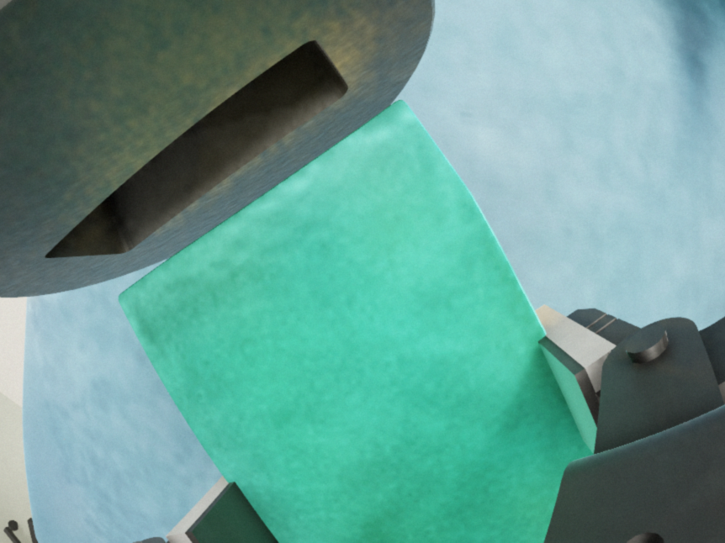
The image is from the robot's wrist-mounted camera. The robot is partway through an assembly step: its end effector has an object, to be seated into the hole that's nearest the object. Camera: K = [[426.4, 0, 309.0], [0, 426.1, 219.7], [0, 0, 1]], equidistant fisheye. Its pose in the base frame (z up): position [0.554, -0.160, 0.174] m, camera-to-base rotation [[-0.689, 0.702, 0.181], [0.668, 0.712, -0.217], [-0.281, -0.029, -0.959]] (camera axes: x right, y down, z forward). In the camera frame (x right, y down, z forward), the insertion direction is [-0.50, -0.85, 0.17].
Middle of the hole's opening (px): x=192, y=171
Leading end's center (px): x=264, y=205
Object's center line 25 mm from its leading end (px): x=328, y=314
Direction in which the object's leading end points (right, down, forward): [-0.51, -0.85, 0.16]
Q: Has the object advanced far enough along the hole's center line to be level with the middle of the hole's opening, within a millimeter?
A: No
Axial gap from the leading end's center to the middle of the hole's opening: 12.4 mm
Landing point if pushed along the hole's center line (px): x=237, y=155
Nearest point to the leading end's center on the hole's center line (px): x=219, y=224
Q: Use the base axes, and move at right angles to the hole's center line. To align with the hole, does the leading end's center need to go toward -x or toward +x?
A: +x
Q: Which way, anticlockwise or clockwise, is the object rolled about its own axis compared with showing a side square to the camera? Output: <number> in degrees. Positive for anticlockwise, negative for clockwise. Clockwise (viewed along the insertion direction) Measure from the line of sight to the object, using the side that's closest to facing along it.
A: 16
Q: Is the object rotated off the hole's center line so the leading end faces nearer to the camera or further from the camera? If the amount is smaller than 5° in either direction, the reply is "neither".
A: neither
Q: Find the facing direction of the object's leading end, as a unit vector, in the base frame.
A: [-0.22, -0.98, 0.02]
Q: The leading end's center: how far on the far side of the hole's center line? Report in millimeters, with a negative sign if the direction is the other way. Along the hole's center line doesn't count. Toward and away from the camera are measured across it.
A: 4.1
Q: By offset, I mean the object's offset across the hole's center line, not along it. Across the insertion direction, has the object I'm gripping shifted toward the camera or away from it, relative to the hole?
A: It has shifted away from the camera.
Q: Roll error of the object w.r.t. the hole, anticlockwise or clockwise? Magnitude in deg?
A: 1° clockwise
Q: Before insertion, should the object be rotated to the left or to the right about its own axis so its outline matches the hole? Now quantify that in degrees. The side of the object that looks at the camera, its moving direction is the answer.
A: 1° left
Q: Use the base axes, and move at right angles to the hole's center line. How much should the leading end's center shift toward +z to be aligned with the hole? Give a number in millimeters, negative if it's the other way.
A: 7.3
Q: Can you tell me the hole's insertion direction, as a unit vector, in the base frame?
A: [-0.23, -0.97, 0.00]
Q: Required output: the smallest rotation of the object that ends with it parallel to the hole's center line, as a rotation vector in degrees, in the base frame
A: [1, 0, 0]
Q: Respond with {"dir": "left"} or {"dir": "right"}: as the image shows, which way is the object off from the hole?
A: {"dir": "right"}
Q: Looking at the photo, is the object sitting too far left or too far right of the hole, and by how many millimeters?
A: Too far right, 9.6 mm
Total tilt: 1°
